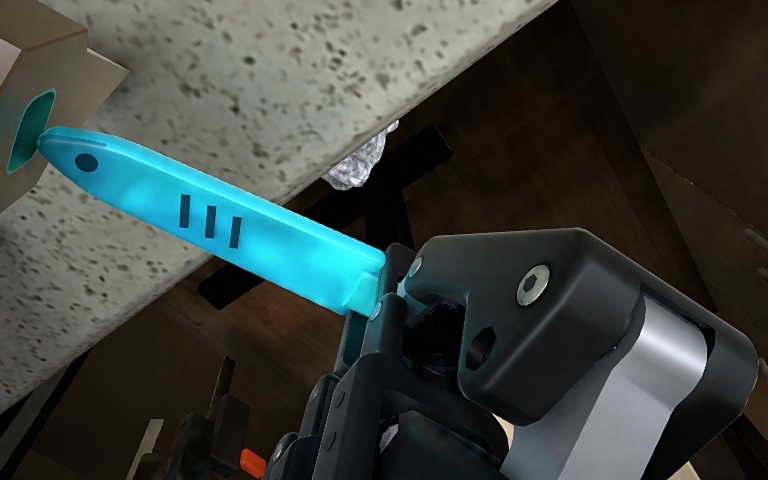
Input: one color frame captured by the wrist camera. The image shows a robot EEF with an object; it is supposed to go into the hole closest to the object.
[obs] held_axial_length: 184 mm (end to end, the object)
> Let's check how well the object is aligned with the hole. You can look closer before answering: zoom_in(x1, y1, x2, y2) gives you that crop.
zoom_in(0, 0, 280, 280)
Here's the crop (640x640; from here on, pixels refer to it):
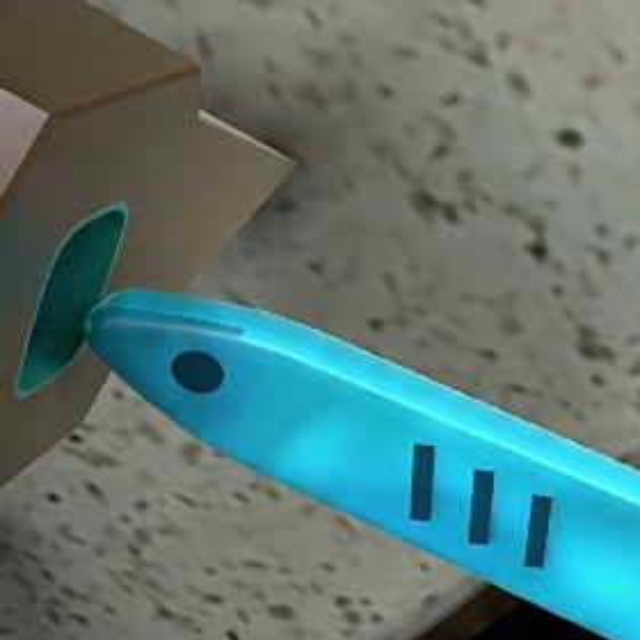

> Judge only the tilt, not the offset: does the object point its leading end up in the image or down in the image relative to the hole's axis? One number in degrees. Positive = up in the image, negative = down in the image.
-1

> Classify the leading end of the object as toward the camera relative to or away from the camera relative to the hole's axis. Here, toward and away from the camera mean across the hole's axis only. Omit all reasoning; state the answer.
toward

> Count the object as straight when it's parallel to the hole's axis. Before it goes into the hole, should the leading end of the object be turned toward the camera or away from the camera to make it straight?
away

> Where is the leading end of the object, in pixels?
(94, 311)

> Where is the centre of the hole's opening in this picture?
(71, 300)

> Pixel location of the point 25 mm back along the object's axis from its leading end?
(331, 422)

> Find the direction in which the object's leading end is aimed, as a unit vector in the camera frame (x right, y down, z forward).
[-0.83, -0.43, -0.37]

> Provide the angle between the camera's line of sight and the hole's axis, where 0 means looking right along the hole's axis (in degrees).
73

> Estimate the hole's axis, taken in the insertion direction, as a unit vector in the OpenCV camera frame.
[-0.83, -0.44, -0.33]

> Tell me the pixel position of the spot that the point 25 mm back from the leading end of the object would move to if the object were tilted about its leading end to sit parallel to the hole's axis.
(329, 424)

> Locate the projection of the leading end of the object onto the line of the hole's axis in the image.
(99, 314)

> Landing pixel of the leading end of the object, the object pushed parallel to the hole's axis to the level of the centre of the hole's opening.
(65, 298)

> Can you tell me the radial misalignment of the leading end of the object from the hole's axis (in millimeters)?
2
